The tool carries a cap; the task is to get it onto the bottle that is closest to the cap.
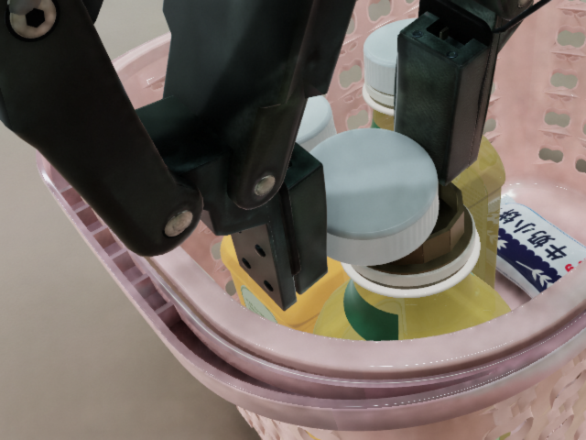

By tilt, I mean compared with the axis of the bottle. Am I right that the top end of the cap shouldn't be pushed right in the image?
Yes
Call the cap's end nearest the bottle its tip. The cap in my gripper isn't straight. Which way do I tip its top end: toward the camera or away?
Away from the camera.
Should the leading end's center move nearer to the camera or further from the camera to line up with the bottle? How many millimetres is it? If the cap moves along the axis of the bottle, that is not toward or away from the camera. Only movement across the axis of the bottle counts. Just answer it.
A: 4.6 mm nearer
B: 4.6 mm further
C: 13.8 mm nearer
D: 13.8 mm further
B
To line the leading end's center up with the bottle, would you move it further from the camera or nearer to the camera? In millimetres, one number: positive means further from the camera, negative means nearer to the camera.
+4.6
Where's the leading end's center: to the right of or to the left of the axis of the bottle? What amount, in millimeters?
10.5 mm left
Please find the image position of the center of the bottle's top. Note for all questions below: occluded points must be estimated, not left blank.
(404, 204)
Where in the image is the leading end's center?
(367, 207)
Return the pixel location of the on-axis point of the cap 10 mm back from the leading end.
(365, 184)
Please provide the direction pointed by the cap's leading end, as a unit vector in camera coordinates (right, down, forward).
[0.14, 0.59, 0.80]
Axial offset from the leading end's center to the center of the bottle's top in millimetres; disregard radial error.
4.2 mm
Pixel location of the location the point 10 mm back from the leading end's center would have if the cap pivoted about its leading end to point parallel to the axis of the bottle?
(364, 179)
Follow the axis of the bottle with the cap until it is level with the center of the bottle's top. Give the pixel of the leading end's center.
(368, 218)
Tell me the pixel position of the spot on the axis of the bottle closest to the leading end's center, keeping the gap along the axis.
(403, 192)
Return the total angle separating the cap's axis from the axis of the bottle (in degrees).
12
